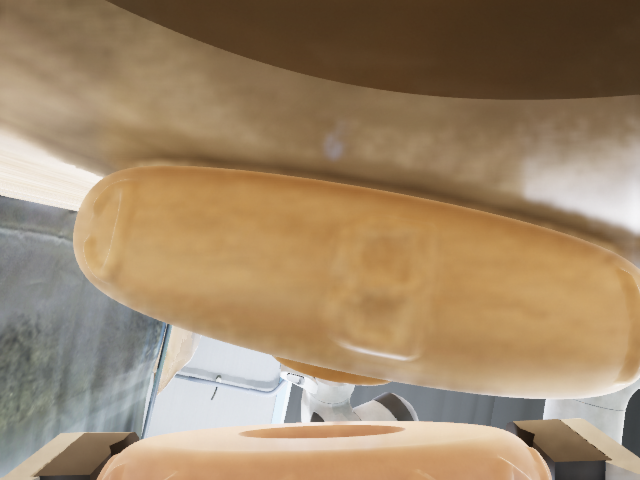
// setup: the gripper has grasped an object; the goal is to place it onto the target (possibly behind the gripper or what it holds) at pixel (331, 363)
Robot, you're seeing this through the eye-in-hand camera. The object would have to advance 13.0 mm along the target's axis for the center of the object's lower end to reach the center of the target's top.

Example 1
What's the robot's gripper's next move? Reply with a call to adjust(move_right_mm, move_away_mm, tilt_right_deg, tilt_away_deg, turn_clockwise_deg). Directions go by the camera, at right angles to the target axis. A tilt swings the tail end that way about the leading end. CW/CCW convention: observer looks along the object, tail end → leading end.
adjust(-0.5, -0.2, -13, 19, 0)
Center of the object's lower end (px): x=321, y=430
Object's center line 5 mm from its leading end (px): x=322, y=459
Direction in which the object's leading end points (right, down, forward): [-0.03, -0.92, 0.38]
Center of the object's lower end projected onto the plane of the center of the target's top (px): x=334, y=364
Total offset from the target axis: 1 mm
